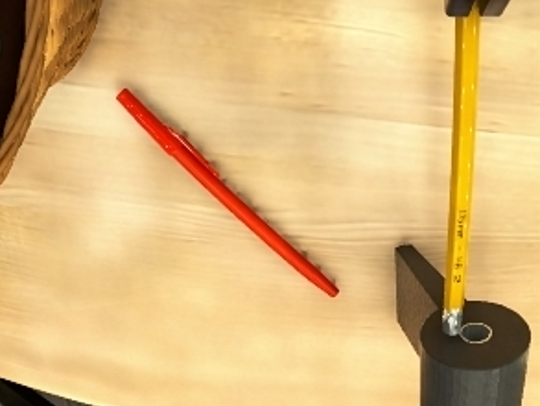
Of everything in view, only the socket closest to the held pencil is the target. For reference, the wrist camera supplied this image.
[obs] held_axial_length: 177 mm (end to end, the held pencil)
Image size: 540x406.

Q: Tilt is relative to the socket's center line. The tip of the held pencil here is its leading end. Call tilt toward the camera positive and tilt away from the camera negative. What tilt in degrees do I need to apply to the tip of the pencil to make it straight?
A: +3.7°
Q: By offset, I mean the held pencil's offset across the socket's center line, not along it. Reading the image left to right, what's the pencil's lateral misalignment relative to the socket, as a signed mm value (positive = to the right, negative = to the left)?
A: -10 mm
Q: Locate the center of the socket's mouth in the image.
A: (475, 332)
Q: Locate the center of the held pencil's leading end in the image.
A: (451, 328)
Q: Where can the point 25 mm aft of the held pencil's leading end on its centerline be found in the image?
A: (455, 281)
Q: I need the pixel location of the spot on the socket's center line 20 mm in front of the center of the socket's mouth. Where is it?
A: (477, 293)
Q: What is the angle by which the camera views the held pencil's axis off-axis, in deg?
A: 47.0
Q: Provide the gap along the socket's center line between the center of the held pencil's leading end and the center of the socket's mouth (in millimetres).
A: 2
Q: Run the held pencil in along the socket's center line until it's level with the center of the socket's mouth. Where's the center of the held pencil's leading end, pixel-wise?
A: (451, 332)
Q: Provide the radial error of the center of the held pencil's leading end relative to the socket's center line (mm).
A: 10
